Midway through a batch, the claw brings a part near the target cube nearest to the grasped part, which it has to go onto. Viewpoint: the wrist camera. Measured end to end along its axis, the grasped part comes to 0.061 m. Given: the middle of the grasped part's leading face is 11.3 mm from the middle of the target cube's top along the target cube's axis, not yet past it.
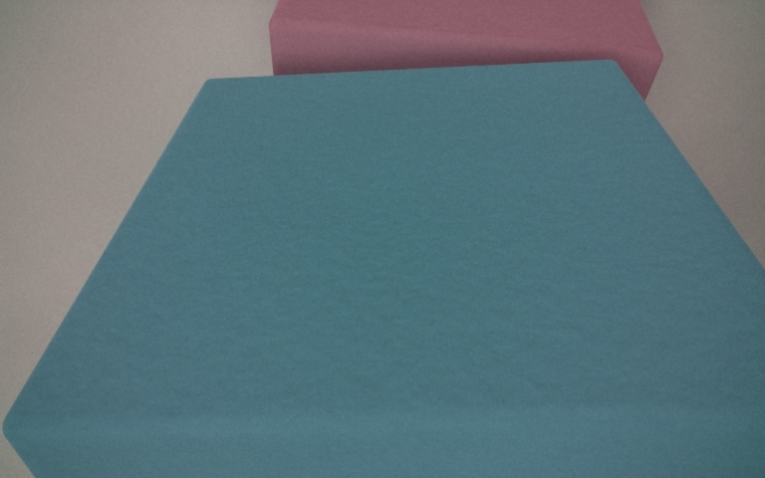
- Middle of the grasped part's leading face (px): [412, 230]
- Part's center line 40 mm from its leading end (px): [418, 426]
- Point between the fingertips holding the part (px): [417, 333]
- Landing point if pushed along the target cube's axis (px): [415, 186]
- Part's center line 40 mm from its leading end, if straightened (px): [398, 450]
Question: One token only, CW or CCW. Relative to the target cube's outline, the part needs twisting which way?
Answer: CW
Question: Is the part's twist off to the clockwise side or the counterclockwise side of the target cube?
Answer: counterclockwise
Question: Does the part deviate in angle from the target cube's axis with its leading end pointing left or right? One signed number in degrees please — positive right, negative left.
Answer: -4
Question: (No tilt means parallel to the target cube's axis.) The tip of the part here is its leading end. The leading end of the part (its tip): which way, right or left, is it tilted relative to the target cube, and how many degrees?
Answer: Left, 4°
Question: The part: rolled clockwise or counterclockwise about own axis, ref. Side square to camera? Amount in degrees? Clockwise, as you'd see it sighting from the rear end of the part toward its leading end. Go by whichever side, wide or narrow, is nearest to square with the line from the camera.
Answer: 0°
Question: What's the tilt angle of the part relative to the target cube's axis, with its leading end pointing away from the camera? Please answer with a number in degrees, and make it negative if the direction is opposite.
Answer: +9
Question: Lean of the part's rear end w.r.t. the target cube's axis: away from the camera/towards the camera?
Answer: Towards
